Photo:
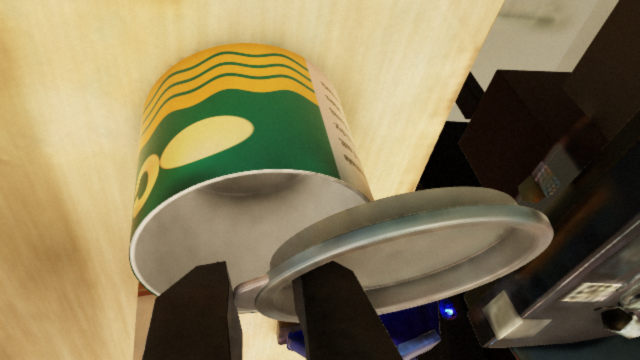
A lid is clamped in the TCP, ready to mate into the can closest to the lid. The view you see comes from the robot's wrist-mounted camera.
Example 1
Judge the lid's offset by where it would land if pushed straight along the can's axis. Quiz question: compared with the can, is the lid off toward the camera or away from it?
Toward it

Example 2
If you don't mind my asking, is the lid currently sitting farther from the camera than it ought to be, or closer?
closer

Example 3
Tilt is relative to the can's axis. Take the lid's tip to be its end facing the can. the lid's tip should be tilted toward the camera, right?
no

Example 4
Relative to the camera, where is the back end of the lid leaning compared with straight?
Away from the camera

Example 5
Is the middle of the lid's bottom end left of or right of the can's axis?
Right

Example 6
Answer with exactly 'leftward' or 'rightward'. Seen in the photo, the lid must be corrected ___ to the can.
leftward
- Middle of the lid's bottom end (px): (391, 245)
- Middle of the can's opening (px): (261, 254)
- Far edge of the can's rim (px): (284, 306)
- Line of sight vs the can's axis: 57°
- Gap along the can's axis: 10.7 mm
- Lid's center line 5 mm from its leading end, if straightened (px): (398, 263)
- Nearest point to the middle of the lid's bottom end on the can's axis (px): (266, 290)
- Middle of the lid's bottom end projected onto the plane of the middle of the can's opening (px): (379, 210)
